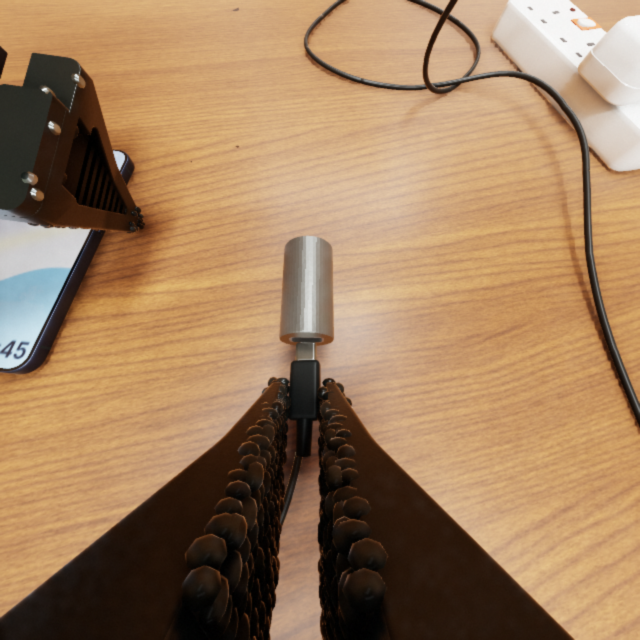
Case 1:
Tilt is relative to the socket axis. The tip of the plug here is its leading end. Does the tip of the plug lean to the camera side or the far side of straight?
It leans to the far side, by 5°.
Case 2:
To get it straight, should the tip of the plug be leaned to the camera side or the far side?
Lean it 5° to the camera side.
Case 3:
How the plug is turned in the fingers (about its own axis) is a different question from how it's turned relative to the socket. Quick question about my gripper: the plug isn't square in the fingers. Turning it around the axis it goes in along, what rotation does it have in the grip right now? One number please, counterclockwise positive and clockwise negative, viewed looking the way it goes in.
10°
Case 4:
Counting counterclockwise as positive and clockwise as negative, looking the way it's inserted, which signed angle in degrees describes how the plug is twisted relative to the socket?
9°
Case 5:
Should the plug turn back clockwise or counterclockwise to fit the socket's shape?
clockwise
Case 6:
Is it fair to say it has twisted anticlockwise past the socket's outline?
Yes
